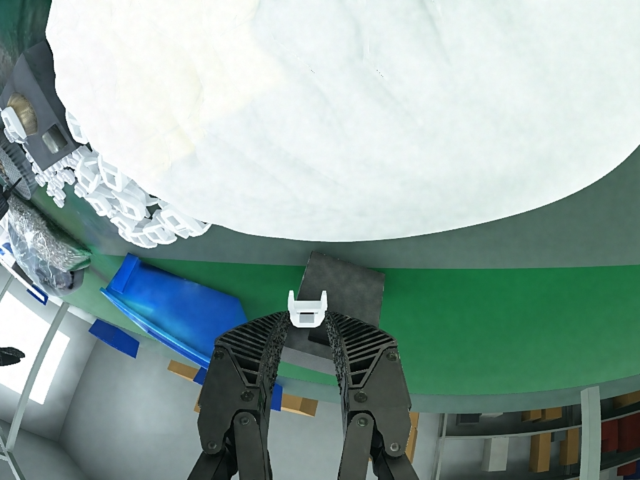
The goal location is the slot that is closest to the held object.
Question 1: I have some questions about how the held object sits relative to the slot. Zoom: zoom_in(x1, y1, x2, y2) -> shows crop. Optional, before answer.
zoom_in(250, 270, 390, 410)
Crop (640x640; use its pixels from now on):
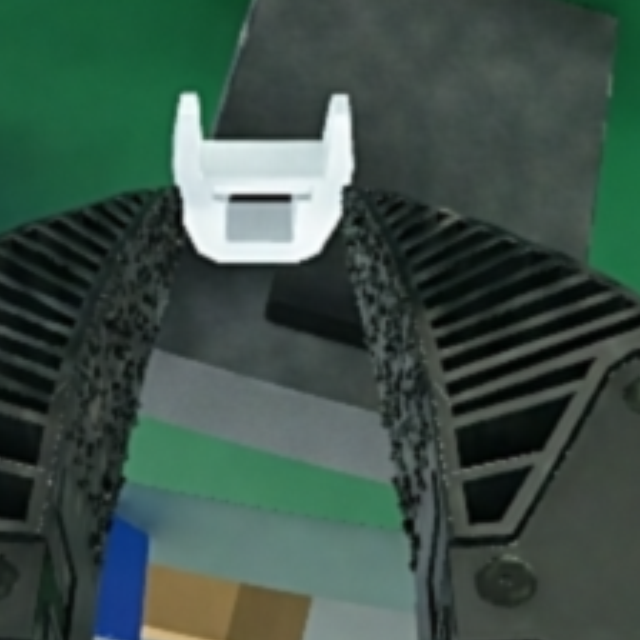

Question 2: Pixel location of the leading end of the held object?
(257, 244)

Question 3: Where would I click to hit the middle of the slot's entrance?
(355, 314)

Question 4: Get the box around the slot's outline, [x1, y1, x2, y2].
[261, 258, 445, 368]

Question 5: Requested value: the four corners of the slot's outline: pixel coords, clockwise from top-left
(278, 258), (445, 306), (433, 368), (261, 320)

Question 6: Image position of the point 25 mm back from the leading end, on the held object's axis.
(264, 137)

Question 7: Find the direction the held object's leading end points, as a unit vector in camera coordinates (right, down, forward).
[-0.07, 0.76, 0.64]

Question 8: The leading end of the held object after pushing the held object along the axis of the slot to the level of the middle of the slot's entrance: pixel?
(255, 248)

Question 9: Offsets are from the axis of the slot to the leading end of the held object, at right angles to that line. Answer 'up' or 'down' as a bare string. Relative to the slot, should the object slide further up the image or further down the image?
down

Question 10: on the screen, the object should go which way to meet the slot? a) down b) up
a

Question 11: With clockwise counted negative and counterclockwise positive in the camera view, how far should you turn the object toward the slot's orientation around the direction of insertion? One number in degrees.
-15°

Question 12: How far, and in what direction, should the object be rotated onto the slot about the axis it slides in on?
15 degrees clockwise

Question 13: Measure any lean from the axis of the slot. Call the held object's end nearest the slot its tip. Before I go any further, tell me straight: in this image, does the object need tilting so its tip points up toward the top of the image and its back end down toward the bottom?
Yes

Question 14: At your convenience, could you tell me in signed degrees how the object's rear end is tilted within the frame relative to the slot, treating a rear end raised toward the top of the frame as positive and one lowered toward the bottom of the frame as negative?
+14°

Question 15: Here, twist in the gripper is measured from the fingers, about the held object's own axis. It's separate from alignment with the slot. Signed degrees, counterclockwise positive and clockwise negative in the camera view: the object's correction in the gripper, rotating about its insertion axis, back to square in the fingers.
-2°

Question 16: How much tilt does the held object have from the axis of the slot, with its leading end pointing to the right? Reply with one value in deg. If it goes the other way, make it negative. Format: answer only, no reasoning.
8

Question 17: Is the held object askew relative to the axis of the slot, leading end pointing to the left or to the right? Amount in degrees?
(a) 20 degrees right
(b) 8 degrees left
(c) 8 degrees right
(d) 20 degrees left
c
